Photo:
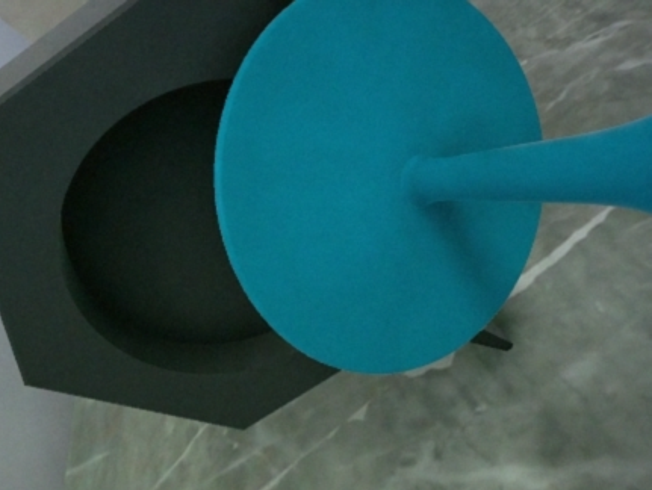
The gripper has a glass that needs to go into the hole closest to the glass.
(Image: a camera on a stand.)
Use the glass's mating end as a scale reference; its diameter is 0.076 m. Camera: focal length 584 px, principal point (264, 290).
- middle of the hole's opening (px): (232, 248)
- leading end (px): (396, 182)
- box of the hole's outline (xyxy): [57, 79, 387, 374]
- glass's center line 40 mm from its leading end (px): (578, 169)
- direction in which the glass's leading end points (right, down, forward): [-0.41, -0.12, 0.90]
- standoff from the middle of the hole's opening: 20 mm
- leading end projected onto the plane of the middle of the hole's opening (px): (360, 147)
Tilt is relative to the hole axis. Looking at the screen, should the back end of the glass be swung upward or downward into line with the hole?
downward
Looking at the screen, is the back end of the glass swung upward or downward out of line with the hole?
upward
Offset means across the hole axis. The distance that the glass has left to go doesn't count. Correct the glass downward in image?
Yes
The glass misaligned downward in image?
No
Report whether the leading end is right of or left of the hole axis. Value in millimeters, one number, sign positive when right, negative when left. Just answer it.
30
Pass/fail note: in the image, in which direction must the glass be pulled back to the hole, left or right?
Left
